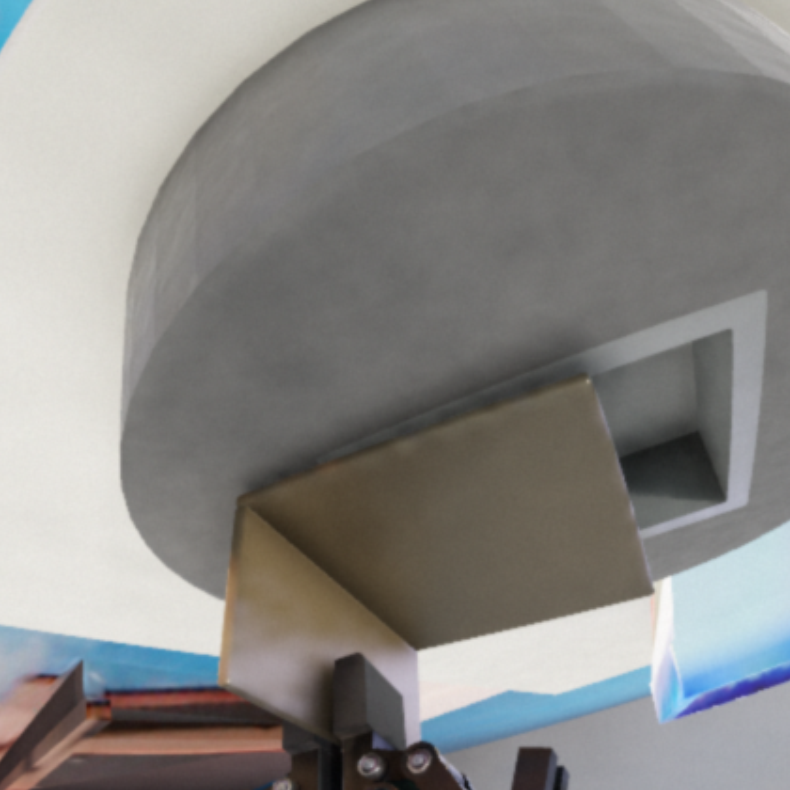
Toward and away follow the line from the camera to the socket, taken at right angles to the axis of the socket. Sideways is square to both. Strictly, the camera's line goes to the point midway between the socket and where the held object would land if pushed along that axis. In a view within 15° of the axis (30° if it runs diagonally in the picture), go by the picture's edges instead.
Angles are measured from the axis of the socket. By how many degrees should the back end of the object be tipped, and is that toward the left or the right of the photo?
5°, toward the right.

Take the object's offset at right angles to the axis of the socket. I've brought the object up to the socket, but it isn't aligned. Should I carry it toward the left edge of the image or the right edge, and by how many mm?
The right edge, 28.1 mm

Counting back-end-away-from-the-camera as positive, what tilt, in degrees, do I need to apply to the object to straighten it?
11 degrees

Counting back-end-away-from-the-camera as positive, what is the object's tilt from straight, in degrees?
-11 degrees

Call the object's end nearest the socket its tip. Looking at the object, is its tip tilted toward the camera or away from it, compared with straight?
away
